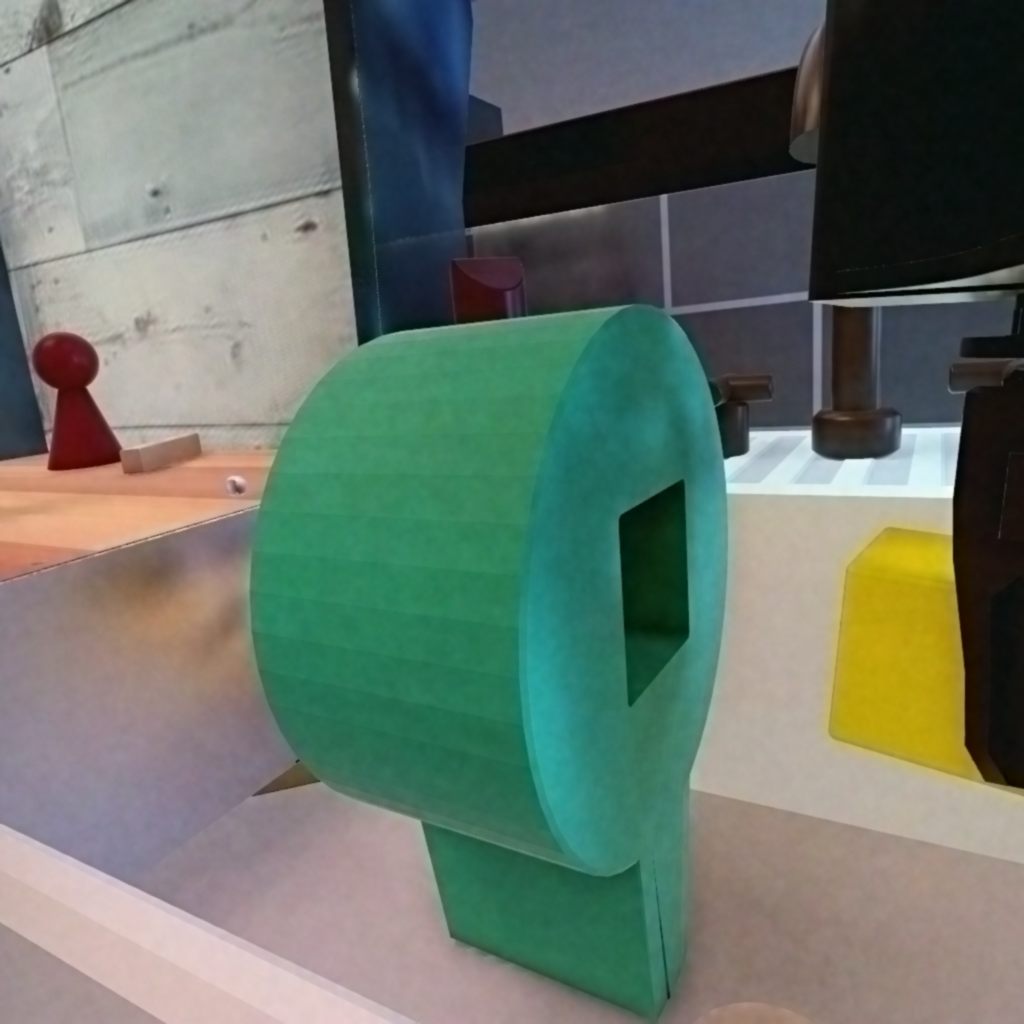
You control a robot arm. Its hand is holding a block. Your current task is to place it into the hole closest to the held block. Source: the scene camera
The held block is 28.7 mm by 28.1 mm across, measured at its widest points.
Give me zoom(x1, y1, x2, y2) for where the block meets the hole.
zoom(454, 420, 1024, 990)
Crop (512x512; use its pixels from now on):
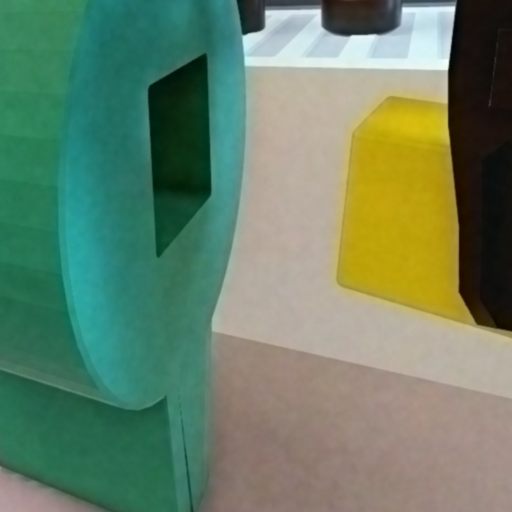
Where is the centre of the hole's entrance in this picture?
(183, 147)
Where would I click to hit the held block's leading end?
(361, 184)
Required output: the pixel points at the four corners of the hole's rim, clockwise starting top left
(147, 86), (207, 51), (211, 194), (156, 260)
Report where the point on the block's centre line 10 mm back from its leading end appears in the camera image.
(423, 197)
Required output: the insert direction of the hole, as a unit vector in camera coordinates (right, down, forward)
[-0.86, -0.04, 0.51]
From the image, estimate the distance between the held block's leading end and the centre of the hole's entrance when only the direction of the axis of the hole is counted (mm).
33.5 mm
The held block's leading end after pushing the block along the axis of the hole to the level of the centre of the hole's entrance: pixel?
(184, 165)
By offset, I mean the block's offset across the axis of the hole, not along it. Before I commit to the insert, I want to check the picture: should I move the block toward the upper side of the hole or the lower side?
Move it toward the upper side in the picture.
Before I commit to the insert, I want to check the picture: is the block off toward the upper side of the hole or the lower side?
It's off toward the lower side in the picture.
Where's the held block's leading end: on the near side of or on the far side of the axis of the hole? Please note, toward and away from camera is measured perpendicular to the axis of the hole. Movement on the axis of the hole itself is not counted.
far side
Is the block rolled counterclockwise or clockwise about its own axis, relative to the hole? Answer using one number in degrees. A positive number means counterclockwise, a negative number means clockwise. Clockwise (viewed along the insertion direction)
-2
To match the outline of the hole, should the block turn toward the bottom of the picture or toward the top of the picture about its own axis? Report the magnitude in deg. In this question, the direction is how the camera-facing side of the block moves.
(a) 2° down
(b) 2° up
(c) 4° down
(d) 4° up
a
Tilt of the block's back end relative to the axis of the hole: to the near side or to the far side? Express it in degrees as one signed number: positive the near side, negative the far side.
+4
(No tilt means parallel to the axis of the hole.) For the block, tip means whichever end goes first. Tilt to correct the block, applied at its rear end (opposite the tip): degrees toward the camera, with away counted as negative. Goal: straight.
-4°
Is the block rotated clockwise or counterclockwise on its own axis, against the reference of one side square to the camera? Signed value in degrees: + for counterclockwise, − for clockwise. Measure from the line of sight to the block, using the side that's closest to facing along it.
+20
